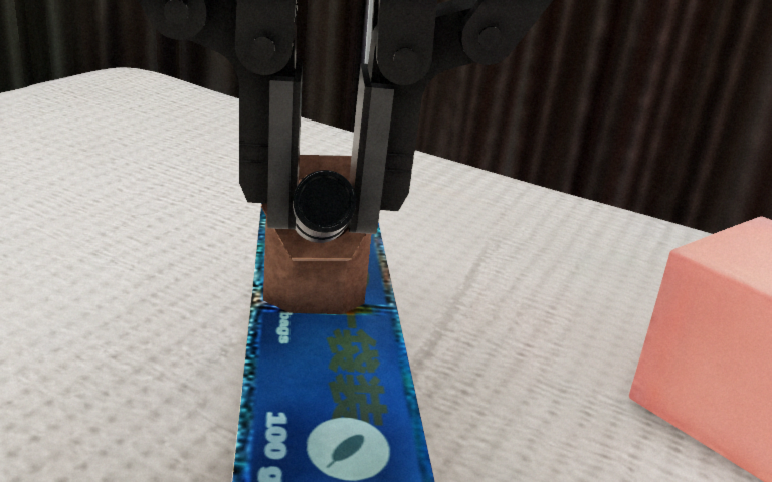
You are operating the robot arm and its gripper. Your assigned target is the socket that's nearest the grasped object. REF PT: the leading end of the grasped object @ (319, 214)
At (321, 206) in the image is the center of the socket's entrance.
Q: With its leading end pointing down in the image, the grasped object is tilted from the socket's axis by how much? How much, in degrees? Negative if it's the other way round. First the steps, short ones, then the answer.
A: Leading end at (319, 214)
30 mm back along its center line: (322, 205)
If it were straight, that would be at (321, 204)
The difference has a component of 1.3 px down in the image
At about 4.17 px/mm, that's 1.3 / 4.17 = 0.3 mm
Its back end leans asin(0.3 / 30) = 1° that way, so its leading end points up in the image
Answer: -1
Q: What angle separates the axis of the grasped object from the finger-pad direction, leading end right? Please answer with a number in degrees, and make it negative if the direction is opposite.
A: 0
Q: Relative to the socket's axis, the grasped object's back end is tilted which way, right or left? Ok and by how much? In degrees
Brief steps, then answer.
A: Leading end at (319, 214)
30 mm back along its center line: (322, 205)
If it were straight, that would be at (321, 204)
The difference has a component of 1.3 px right
At about 4.2 px/mm, that's 1.3 / 4.2 = 0.3 mm
Its back end leans asin(0.3 / 30) = 1° that way, so its leading end points left
Answer: 1° right
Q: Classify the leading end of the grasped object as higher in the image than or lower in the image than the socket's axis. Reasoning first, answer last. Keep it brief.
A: Leading end at (319, 214), socket at (321, 206)
Gap along the axis ≈ 4.6 mm
Pushed straight in, it lands at (319, 215)
Its miss has a component of 8.7 px down in the image
Scale that way ≈ 3.52 px/mm
Offset = 8.7 / 3.52 = 2.5 mm
Answer: lower
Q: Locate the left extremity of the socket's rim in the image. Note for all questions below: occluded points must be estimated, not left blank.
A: (286, 206)
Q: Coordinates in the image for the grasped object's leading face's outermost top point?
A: (319, 185)
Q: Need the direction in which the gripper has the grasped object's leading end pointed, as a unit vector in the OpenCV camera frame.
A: [-0.11, 0.03, 0.99]
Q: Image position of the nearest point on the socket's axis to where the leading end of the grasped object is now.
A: (322, 205)
